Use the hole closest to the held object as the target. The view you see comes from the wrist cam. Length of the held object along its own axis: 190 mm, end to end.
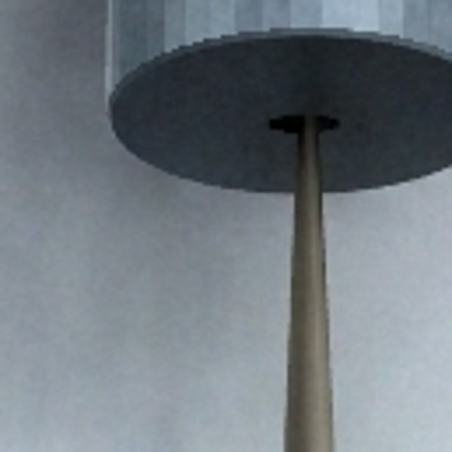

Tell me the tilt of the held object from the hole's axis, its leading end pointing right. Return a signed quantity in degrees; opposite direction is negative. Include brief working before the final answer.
Leading end at (307,118)
30 mm back along its center line: (309,394)
If it were straight, that would be at (305,389)
The difference has a component of 4.3 px right
At about 9.0 px/mm, that's 4.3 / 9.0 = 0.5 mm
Its back end leans asin(0.5 / 30) = 1° that way, so its leading end points left
Final answer: -1
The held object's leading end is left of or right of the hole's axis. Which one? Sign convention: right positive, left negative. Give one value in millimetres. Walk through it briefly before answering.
Leading end at (307,118), hole at (303,123)
Gap along the axis ≈ 0.6 mm
Pushed straight in, it lands at (307,113)
Its miss has a component of 3.8 px right
Scale that way ≈ 8.99 px/mm
Offset = 3.8 / 8.99 = 0.4 mm
Final answer: 0.4
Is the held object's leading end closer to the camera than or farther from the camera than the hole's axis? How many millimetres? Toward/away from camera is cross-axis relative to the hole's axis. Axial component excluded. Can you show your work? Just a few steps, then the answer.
Leading end at (307,118), hole at (303,123)
Gap along the axis ≈ 0.6 mm
Pushed straight in, it lands at (307,113)
Its miss has a component of 10.7 px closer to the camera
Scale that way ≈ 3.66 px/mm
Offset = 10.7 / 3.66 = 2.9 mm
Final answer: 2.9 mm closer
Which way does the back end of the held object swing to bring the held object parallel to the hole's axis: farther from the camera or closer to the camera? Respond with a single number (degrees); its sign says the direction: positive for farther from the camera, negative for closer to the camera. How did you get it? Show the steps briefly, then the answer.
If it were straight, the held object would be seen about 68° from end-on
It's seen about 73° from end-on
Its back end leans 73 - 68 = 5° farther from the camera, so its leading end points closer to the camera
Final answer: -5
